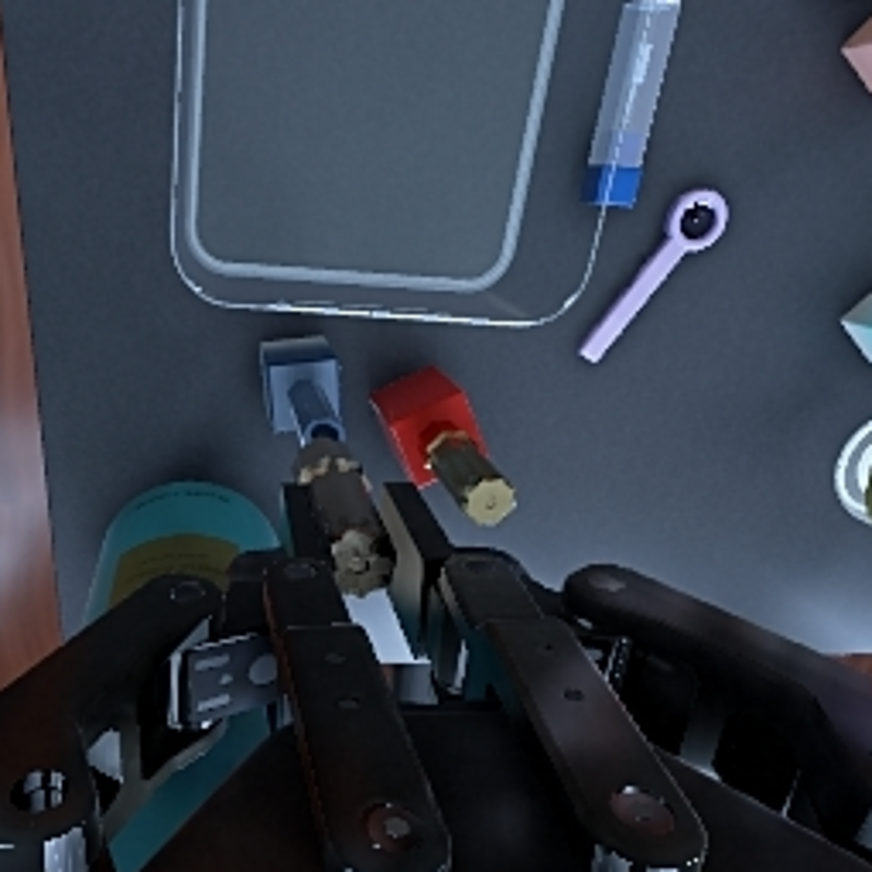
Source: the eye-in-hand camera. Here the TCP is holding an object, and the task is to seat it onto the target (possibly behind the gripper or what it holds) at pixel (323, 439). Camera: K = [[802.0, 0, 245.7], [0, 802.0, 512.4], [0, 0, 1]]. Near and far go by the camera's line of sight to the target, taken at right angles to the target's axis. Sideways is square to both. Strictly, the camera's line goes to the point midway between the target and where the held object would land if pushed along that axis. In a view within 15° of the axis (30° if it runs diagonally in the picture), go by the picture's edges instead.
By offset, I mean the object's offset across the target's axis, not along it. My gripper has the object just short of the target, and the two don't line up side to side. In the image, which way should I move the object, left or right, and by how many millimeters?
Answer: Right, 3 mm
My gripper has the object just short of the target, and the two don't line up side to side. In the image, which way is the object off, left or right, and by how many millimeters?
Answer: Left, 3 mm
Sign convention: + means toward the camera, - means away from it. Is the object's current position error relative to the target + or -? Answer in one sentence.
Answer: The error is +.
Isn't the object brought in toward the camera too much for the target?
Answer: Yes
